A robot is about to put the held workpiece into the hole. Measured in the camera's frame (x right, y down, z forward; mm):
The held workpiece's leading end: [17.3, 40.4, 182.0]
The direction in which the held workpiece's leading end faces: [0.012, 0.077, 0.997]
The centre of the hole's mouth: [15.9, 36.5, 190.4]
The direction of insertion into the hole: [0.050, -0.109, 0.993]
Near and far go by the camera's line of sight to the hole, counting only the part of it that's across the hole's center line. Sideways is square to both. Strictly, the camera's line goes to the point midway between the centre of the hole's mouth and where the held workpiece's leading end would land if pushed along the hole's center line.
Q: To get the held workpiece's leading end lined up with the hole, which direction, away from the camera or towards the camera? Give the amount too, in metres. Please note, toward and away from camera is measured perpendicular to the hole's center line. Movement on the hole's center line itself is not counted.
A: towards, 0.0032 m
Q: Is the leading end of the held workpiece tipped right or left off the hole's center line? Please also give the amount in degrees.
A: left, 3°
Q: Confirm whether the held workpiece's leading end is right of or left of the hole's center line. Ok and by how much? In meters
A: right, 0.0015 m
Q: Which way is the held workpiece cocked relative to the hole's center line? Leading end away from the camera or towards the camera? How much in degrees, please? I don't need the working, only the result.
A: away, 10°
